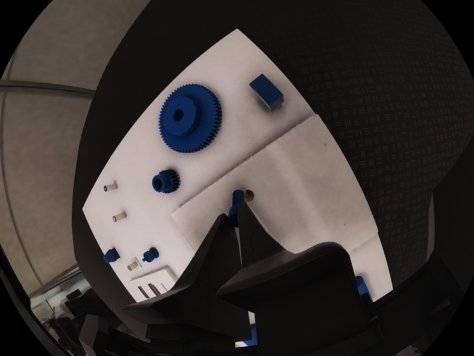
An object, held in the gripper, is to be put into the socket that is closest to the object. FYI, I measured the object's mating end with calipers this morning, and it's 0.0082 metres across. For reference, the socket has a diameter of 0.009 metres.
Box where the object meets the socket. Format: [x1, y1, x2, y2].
[190, 160, 290, 260]
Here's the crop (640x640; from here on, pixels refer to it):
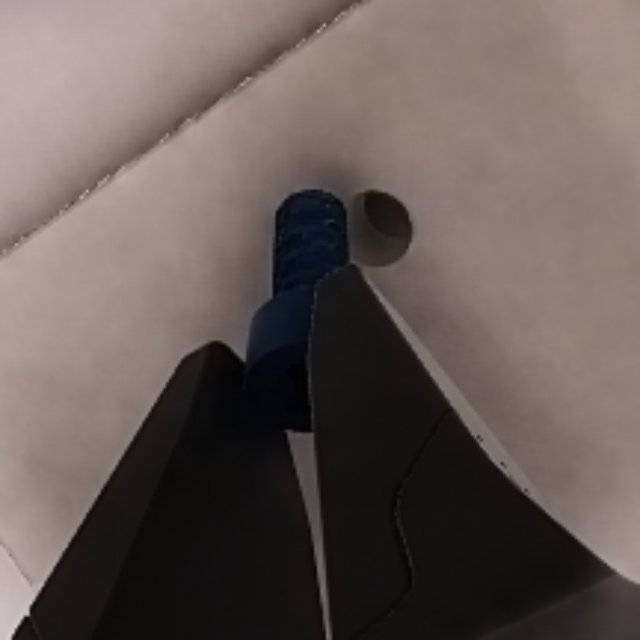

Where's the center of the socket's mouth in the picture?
(373, 229)

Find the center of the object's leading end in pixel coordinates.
(311, 216)

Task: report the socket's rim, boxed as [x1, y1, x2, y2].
[336, 191, 411, 266]

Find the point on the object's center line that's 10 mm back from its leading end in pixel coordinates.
(311, 271)

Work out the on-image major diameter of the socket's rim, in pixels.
77 px

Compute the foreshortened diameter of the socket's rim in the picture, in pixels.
72 px

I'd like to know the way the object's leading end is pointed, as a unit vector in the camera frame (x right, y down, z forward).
[0.00, -0.52, 0.86]

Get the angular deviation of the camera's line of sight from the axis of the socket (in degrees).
19°

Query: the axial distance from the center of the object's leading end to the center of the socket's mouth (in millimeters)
3 mm

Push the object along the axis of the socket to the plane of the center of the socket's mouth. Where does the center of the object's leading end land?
(319, 210)

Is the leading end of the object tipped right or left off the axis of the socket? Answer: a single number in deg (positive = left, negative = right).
15

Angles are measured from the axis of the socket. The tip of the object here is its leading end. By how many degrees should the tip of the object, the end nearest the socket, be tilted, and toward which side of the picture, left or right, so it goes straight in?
15° to the right

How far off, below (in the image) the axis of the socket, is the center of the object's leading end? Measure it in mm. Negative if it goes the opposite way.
-2

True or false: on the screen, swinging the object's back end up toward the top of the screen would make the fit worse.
False

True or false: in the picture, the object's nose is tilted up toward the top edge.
True
